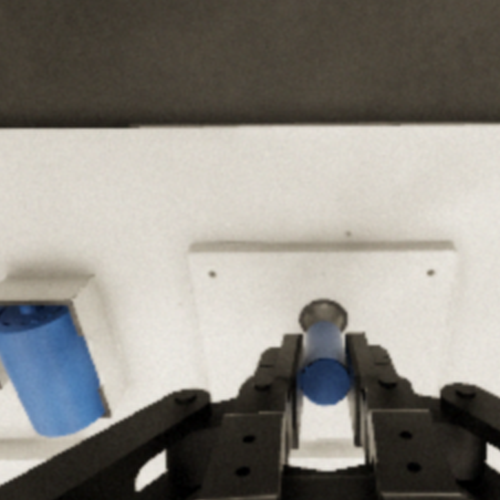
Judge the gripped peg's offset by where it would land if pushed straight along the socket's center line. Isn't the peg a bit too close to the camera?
No

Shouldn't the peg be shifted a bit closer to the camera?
Yes

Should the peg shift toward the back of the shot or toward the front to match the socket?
Toward the front

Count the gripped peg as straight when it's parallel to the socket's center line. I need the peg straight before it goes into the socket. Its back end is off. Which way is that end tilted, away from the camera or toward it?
Toward the camera.
